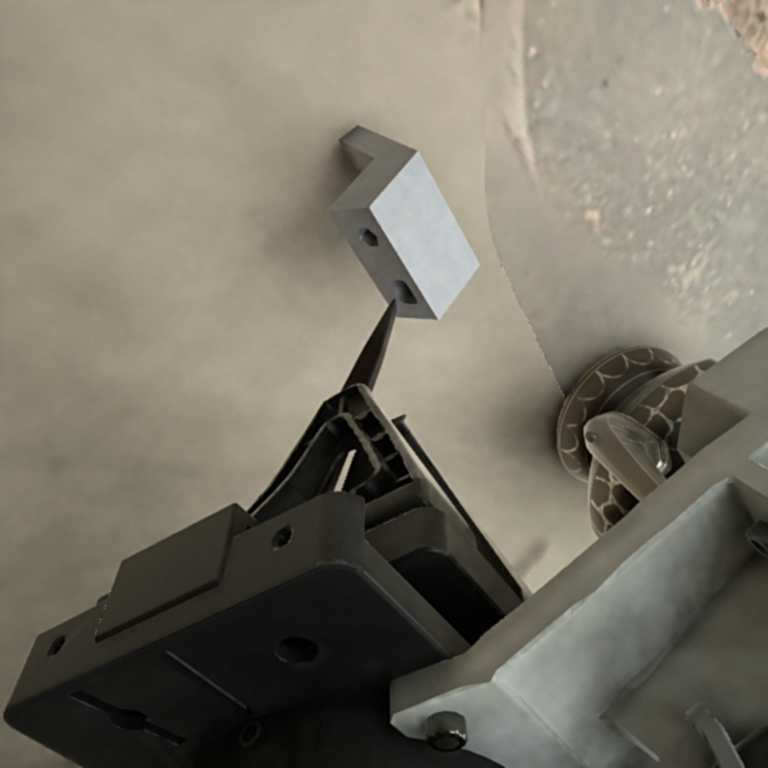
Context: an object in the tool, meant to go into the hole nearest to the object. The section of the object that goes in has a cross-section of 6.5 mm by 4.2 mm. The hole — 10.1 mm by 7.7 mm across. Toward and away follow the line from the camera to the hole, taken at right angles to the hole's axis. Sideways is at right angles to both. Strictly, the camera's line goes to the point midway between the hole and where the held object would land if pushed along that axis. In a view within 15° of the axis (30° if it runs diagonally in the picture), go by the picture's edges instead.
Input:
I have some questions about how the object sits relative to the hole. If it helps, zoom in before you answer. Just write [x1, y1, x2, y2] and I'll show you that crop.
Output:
[330, 230, 460, 360]
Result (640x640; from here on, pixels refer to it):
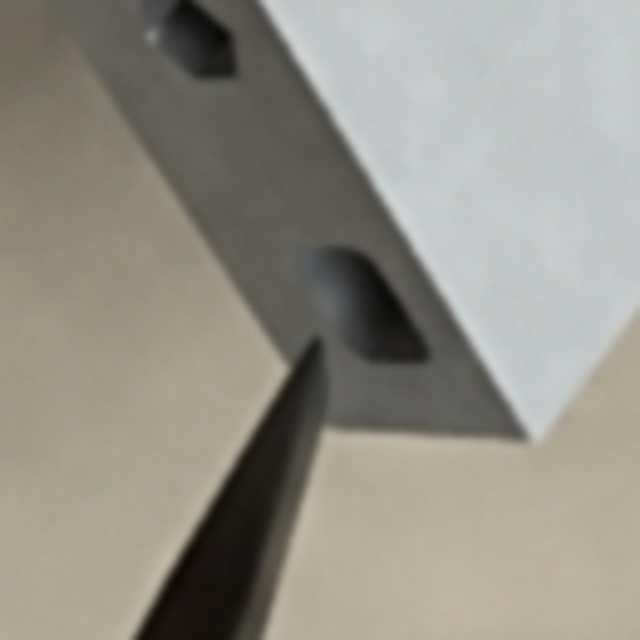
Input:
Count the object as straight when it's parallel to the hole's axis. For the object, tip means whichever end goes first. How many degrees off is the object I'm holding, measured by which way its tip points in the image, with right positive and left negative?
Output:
-10.7°
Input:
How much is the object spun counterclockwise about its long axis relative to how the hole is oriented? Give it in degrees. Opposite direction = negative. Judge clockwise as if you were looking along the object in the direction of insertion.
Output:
-24.2
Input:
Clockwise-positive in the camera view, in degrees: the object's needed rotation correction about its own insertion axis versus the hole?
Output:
-24.2°
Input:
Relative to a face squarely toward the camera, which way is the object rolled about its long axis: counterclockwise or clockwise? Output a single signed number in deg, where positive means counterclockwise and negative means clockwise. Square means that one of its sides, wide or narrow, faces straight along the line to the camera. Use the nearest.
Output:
23.0
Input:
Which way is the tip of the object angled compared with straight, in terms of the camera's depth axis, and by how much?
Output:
Away from the camera, 13.2°
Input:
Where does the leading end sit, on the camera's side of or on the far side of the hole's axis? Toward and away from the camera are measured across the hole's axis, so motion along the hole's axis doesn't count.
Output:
Far side
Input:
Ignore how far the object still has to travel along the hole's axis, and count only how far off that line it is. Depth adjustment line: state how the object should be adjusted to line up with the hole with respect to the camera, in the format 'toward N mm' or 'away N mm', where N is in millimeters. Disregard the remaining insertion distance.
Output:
toward 3 mm
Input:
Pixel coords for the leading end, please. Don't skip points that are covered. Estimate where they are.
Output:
[322, 366]
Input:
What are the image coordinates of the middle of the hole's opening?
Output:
[360, 305]
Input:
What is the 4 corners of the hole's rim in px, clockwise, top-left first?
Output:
[280, 245], [366, 246], [440, 365], [355, 362]
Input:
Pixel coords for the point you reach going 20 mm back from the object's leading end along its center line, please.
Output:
[222, 593]
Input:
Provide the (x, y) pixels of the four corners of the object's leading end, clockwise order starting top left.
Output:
[308, 333], [326, 335], [335, 398], [317, 395]
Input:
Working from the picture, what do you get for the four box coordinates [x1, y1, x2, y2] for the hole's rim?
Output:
[280, 245, 440, 365]
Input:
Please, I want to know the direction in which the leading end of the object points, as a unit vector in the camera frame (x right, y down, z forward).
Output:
[0.31, -0.75, 0.59]
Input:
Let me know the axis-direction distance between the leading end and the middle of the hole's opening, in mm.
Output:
4 mm
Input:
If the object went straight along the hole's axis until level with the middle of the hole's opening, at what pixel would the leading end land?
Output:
[352, 327]
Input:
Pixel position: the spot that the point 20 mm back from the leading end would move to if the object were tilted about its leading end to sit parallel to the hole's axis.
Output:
[146, 590]
